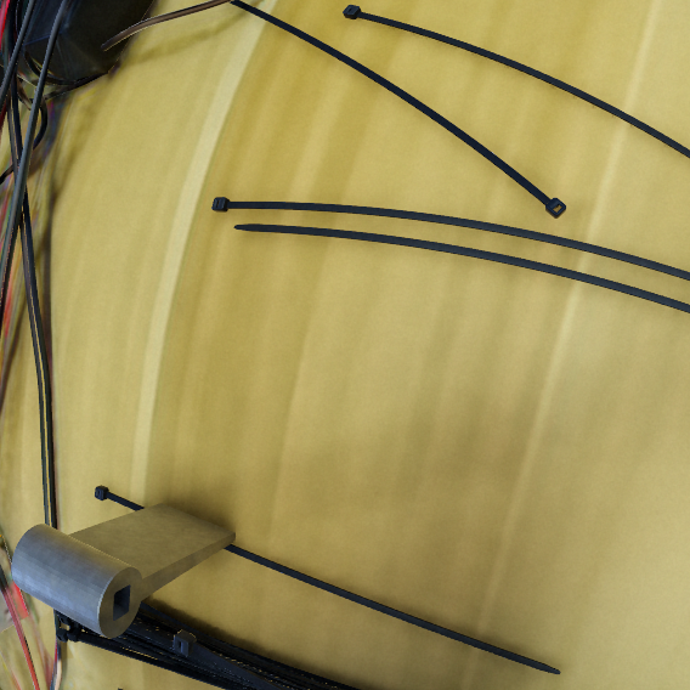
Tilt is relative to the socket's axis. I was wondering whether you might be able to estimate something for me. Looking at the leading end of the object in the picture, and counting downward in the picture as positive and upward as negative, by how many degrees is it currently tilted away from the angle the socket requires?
-4°
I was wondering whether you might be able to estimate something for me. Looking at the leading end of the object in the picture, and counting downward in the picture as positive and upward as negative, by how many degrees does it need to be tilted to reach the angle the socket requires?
+4°
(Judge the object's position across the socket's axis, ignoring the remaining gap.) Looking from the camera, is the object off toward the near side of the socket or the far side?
Far side
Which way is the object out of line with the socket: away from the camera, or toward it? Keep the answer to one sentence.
It is out of line away from the camera.
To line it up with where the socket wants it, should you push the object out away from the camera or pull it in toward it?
Pull in
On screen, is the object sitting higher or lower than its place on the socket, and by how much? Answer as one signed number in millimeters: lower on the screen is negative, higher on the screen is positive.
-2.2 mm
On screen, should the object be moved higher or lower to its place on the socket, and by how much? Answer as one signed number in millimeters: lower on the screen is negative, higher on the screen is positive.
+2.2 mm
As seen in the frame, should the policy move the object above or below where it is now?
Above
